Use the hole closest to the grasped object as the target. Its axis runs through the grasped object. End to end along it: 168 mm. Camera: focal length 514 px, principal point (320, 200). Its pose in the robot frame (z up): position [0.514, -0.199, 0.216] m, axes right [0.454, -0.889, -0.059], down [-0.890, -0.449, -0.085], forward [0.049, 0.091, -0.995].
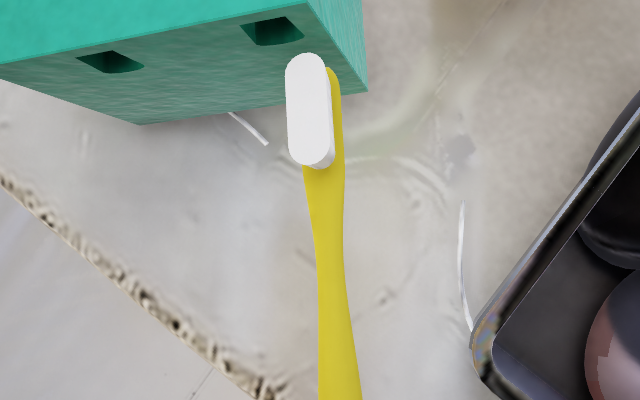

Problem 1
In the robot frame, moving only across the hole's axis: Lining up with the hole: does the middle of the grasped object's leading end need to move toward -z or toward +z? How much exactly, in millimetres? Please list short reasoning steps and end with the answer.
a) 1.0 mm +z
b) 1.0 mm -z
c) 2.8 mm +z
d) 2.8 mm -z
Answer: Move to the right ≈ -9.7 mm, along [0.51, -0.85, -0.09]
Move away from the viewer ≈ -0.1 mm, along [-0.05, 0.08, -1.00]
z: -9.7 × -0.09 + -0.1 × -1.0 = 1.0 mm
So: a
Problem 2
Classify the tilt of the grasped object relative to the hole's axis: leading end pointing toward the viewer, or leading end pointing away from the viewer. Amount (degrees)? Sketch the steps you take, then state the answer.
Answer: If it were straight, the grasped object would be seen about 70° from end-on
It's seen about 63° from end-on
Its rear end leans 70 - 63 = 7° toward the viewer, so its leading end points away from the viewer
So: Away, 7°
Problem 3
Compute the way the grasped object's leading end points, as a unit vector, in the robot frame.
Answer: [0.85, 0.51, -0.12]
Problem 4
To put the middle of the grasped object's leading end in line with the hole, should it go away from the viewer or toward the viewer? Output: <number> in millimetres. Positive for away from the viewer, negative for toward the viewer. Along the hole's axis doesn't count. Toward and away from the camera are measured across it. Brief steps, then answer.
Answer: Leading end at (311, 62), hole at (273, 32)
Gap along the axis ≈ 8.6 mm
Pushed straight in, it lands at (309, 31)
Its miss has a component of 0.1 px away from the viewer
Scale that way ≈ 1.56 px/mm
Offset = 0.1 / 1.56 = 0.1 mm
So: -0.1
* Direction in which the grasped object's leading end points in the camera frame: [-0.06, -0.98, 0.21]
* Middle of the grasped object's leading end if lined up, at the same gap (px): (275, 63)
